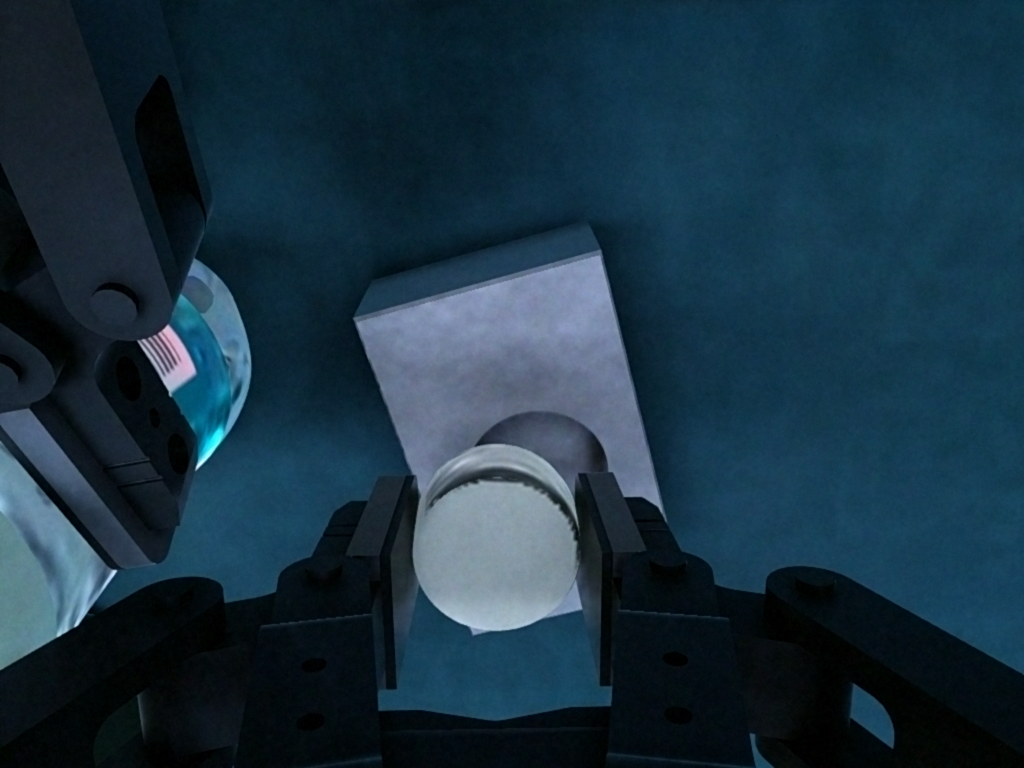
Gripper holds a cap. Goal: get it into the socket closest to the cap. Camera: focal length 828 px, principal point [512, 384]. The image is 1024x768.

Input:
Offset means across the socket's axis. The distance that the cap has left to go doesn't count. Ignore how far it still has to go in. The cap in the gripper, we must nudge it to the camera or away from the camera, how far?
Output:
Away from the camera, 8.0 mm.
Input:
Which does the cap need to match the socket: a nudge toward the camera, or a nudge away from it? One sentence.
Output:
It needs a nudge away from the camera.
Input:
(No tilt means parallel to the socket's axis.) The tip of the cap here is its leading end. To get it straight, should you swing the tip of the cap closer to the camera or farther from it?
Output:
closer
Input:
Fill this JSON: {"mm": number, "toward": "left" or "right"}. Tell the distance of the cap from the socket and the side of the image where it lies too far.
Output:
{"mm": 9.3, "toward": "left"}
